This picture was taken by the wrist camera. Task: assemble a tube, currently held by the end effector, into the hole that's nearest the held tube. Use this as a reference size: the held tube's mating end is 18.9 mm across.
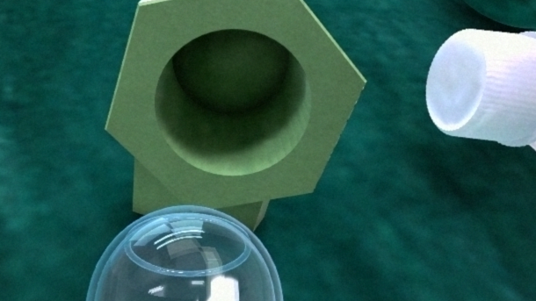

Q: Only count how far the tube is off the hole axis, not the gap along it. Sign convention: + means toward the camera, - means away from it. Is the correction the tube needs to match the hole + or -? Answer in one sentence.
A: The correction is +.
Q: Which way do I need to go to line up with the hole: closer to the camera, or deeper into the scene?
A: Closer to the camera.
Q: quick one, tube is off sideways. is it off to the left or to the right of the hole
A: to the left
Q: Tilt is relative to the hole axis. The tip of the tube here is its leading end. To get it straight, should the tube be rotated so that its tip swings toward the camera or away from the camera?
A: Away from the camera
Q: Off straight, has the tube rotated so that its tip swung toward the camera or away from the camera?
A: Toward the camera
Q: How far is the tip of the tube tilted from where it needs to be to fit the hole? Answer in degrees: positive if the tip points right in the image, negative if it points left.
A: -2°
